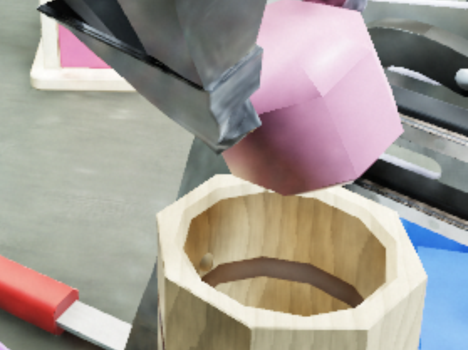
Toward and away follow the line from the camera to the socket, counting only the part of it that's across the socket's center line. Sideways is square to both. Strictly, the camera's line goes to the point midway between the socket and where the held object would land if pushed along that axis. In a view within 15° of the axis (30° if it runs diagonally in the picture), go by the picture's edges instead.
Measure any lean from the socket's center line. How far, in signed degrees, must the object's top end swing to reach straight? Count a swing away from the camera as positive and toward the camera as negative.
+8°

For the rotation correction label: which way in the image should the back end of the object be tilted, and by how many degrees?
Right, 21°

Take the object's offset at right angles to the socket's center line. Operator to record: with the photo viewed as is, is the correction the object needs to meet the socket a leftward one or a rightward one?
Leftward
